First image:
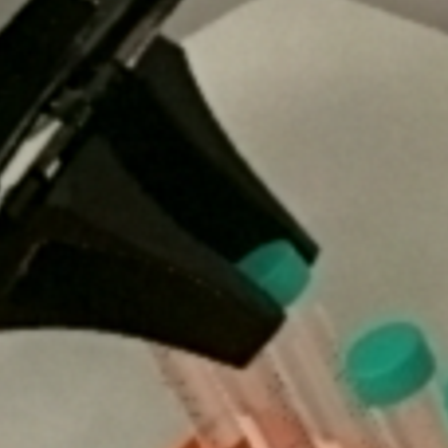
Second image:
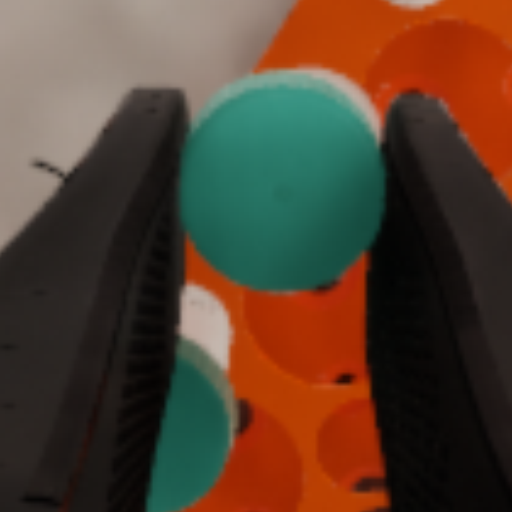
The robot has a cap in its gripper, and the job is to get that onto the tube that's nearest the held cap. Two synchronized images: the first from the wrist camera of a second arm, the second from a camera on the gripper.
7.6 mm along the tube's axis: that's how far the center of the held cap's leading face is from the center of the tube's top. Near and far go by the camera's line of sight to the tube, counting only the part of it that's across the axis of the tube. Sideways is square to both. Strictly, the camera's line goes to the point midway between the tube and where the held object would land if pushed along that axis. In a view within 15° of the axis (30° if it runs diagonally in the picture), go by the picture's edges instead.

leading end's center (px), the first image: (275, 296)
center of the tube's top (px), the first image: (293, 323)
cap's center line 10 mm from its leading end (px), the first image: (256, 268)
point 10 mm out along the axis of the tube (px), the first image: (279, 294)
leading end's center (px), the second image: (280, 173)
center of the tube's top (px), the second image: (307, 143)
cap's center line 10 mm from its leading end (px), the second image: (281, 192)
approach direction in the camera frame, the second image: [0.00, 0.07, 1.00]
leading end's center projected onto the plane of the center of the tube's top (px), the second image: (279, 171)
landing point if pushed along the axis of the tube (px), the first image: (286, 318)

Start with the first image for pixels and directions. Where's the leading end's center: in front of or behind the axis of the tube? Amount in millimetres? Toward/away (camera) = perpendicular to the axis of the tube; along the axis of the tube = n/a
behind, 4.2 mm

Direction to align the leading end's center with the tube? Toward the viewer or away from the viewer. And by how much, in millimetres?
toward, 4.2 mm

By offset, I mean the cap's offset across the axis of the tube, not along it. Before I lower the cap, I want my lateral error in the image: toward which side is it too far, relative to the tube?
The left.

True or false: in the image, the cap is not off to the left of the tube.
False

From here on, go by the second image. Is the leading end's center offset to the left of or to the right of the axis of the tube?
left

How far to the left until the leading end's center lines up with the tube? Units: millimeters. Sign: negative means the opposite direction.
-3.1

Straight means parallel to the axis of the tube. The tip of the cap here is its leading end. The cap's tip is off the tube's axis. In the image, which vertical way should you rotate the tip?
Down

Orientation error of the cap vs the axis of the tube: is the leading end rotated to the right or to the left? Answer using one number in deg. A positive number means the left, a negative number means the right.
0
